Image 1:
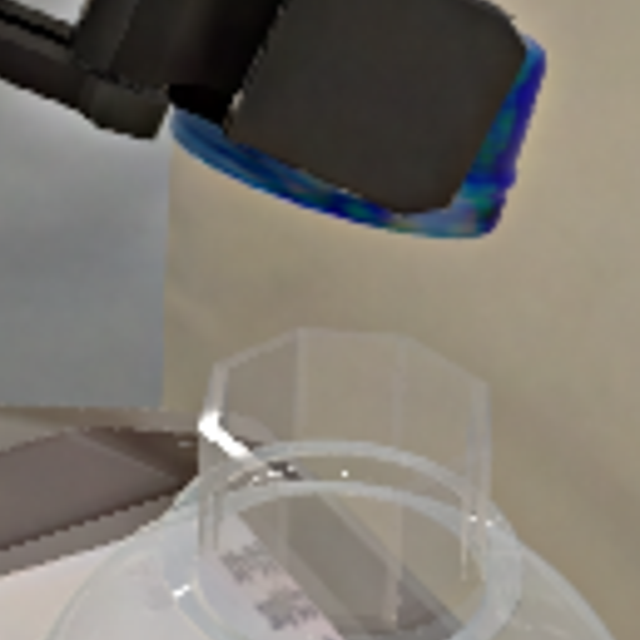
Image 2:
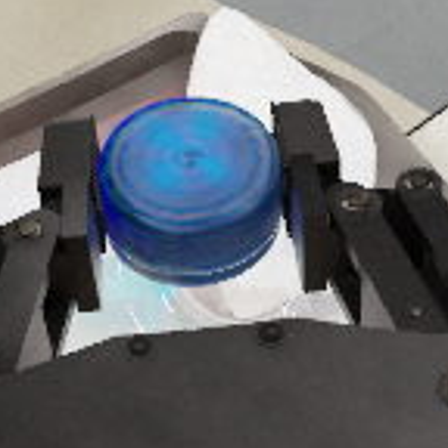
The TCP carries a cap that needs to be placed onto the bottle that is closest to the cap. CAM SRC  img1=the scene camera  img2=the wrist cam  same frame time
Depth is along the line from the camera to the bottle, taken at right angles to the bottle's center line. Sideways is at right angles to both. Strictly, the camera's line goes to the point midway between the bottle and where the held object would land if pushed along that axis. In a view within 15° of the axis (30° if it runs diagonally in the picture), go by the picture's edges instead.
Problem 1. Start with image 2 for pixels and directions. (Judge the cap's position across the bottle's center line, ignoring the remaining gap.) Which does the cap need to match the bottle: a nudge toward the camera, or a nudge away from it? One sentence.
It needs a nudge away from the camera.
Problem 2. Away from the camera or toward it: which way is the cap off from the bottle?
toward
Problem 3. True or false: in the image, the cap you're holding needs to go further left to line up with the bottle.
False
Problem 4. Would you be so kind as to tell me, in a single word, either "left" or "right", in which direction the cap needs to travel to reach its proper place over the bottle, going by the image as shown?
right
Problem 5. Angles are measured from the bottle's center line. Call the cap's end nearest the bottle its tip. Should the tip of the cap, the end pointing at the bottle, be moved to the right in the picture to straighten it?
No
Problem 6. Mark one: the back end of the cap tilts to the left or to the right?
left
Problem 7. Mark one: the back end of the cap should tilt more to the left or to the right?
right
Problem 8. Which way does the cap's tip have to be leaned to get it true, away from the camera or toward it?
Away
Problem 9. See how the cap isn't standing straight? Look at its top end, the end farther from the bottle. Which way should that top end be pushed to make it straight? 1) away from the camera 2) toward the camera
2
